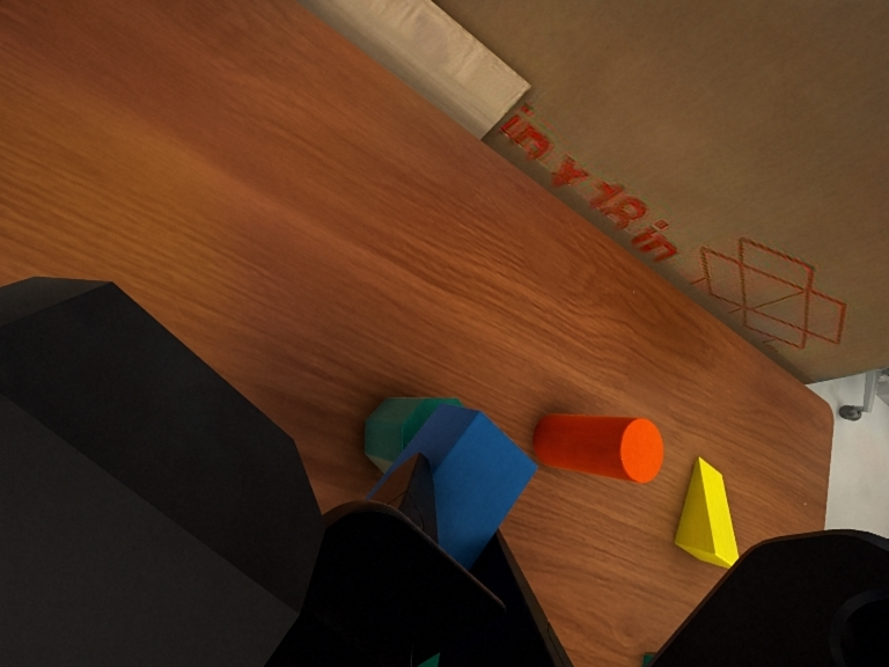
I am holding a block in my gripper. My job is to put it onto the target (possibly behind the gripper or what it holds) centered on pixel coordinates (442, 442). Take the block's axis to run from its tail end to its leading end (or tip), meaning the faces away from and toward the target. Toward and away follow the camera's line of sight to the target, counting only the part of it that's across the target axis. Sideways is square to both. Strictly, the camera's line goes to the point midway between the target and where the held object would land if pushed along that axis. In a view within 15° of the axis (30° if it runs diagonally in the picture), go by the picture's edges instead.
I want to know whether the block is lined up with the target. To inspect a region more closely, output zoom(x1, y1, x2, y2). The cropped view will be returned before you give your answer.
zoom(170, 330, 490, 650)
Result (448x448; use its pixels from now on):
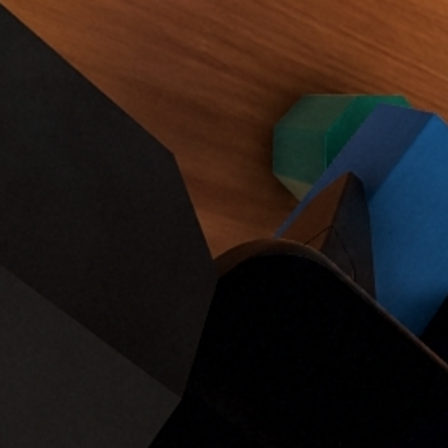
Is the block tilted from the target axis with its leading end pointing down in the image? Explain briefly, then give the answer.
Leading end at (344, 232)
20 mm back along its center line: (377, 256)
If it were straight, that would be at (384, 248)
The difference has a component of 9.0 px down in the image
At about 4.9 px/mm, that's 9.0 / 4.9 = 1.8 mm
Its tail end leans asin(1.8 / 20) = 5° that way, so its leading end points up in the image
Answer: No
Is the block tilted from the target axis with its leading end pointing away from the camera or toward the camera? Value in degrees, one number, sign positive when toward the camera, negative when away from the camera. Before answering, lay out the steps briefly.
Leading end at (344, 232)
20 mm back along its center line: (377, 256)
If it were straight, that would be at (384, 248)
The difference has a component of 4.4 px toward the camera
At about 3.97 px/mm, that's 4.4 / 3.97 = 1.1 mm
Its tail end leans asin(1.1 / 20) = 3° that way, so its leading end points away from the camera
Answer: -3
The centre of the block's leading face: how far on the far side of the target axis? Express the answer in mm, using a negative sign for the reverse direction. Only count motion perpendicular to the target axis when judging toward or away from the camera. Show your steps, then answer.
Leading end at (344, 232), target at (382, 158)
Gap along the axis ≈ 16.9 mm
Pushed straight on, it lands at (316, 220)
Its miss has a component of 47.4 px toward the camera
Scale that way ≈ 3.26 px/mm
Offset = 47.4 / 3.26 = 14.5 mm
Answer: -14.5
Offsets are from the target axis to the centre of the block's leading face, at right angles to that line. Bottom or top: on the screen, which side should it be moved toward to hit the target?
top
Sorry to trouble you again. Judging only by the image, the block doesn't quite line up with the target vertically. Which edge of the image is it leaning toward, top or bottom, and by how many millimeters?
Bottom, 20.4 mm
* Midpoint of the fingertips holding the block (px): (377, 228)
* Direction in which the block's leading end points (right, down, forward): [-0.42, 0.05, 0.91]
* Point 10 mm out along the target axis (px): (400, 161)
